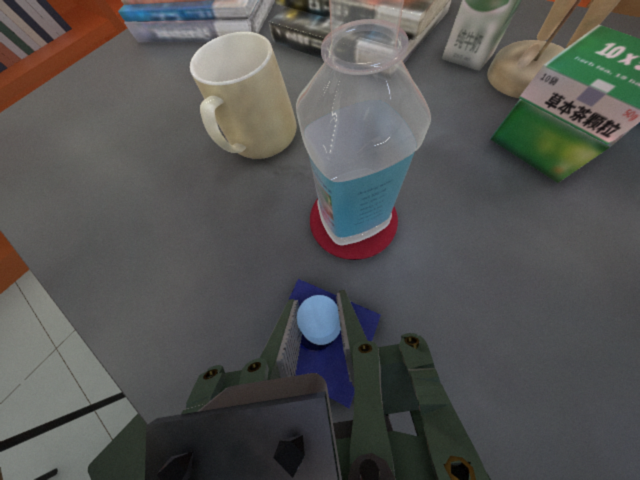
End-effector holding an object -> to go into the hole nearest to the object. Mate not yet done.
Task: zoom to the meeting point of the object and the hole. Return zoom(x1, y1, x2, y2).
zoom(270, 280, 380, 390)
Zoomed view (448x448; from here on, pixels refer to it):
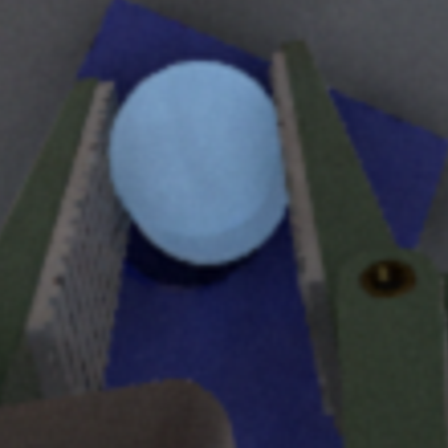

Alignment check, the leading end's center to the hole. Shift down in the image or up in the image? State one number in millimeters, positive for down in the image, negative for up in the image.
2.4

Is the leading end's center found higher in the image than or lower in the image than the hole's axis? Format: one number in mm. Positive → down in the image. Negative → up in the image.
-2.4

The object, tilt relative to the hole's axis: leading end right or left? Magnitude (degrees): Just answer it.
right, 2.4°

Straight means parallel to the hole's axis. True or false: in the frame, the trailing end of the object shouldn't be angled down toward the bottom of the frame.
False

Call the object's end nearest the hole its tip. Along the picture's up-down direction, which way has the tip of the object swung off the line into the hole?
Downward

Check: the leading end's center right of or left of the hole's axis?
right

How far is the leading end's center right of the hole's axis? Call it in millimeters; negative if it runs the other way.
6.4

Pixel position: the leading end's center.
(209, 174)

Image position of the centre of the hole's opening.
(180, 188)

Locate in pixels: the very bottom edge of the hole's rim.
(179, 293)

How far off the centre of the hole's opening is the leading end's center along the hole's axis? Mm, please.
Hard to tell when looking along the axis: probably 1 to 21 mm. A side view would help.

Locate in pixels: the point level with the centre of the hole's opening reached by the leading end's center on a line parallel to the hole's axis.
(213, 174)

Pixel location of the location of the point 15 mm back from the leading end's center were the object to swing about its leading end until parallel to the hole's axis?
(200, 172)
